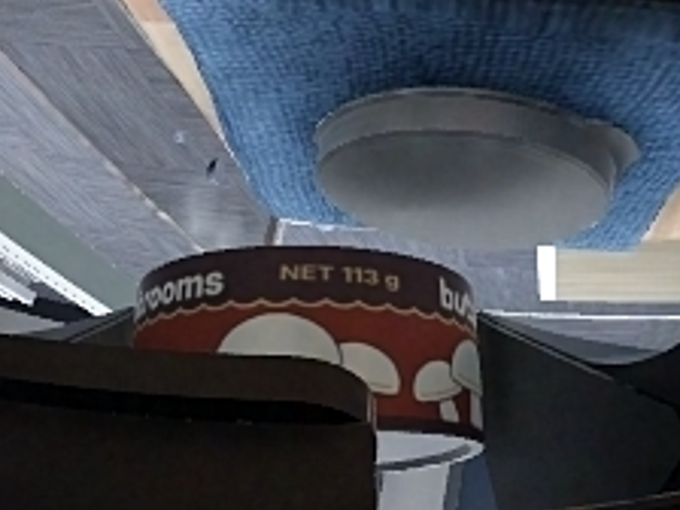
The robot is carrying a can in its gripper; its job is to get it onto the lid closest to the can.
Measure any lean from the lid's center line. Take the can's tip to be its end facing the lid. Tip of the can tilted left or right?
Left

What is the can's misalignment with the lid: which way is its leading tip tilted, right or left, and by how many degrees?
Left, 11 degrees

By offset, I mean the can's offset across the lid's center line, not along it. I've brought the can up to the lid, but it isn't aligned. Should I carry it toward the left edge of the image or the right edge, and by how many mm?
The right edge, 27.4 mm

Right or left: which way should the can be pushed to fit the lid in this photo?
It should be pushed to the right.

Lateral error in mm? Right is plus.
-27.4 mm

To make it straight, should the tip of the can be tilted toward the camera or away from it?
The tip should be tilted 4° toward the camera.
